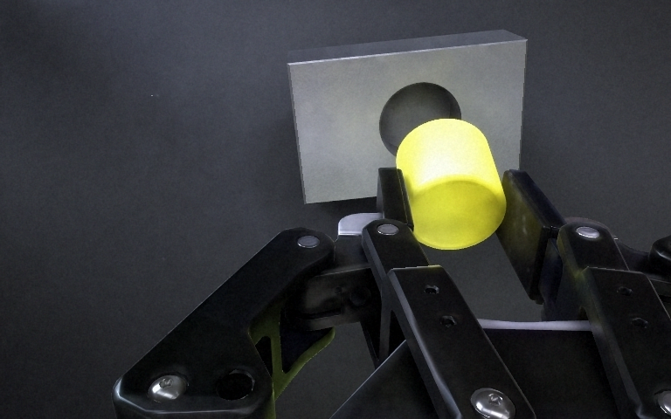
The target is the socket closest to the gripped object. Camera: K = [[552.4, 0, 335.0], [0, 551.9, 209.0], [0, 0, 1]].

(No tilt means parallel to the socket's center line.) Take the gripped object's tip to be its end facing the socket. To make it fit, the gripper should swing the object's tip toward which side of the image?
Left

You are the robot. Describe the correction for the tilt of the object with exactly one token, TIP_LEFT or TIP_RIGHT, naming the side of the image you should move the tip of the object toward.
TIP_LEFT

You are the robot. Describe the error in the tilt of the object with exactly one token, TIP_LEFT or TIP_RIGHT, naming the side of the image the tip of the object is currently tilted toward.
TIP_RIGHT

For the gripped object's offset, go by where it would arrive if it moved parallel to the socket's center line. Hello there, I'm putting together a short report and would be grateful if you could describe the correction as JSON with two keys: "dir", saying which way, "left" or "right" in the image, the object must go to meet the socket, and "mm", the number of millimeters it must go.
{"dir": "left", "mm": 1}

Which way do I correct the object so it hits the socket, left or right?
left

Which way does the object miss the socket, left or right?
right

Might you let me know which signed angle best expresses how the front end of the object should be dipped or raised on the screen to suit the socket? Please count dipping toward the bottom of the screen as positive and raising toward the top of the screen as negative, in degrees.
+15°

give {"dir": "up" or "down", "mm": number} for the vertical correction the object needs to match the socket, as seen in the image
{"dir": "up", "mm": 2}

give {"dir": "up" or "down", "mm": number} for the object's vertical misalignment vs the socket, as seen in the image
{"dir": "down", "mm": 2}
